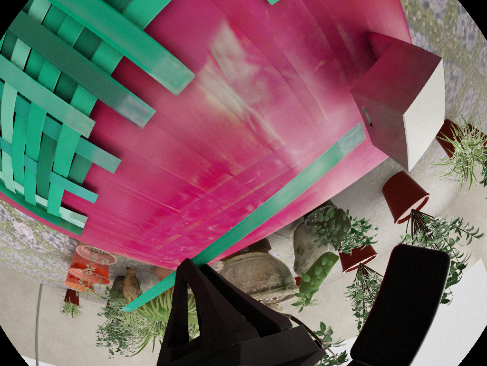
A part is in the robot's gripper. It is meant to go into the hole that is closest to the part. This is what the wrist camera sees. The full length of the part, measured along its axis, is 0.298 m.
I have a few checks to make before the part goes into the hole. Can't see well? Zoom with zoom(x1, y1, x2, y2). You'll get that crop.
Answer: zoom(300, 80, 410, 190)
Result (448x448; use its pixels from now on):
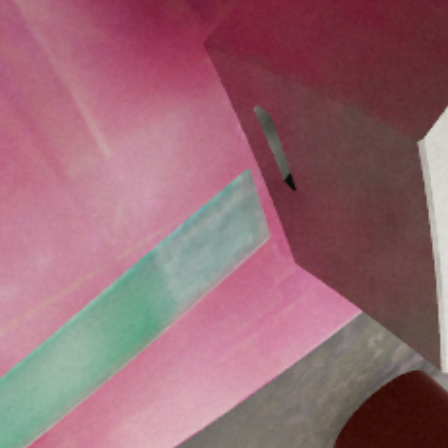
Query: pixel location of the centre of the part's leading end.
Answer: [260, 204]
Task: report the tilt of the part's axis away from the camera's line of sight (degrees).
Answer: 68
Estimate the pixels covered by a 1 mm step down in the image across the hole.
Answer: 7.3
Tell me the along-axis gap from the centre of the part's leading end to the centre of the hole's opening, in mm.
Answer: 6
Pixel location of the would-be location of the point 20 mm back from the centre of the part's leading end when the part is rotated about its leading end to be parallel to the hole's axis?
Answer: [171, 301]
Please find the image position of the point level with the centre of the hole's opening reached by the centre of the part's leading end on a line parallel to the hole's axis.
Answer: [286, 175]
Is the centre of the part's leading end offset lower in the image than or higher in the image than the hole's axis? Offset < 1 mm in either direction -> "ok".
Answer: lower
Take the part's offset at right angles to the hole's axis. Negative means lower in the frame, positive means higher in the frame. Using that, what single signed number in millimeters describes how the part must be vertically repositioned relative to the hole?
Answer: +3 mm
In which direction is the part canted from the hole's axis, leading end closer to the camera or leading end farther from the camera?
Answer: farther
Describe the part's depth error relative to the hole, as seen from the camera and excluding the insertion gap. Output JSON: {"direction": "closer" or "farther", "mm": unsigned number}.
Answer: {"direction": "farther", "mm": 5}
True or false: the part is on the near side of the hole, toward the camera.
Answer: False
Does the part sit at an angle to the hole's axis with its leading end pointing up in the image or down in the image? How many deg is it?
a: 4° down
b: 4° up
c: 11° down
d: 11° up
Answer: a
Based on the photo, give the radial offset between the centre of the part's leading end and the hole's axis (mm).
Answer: 6
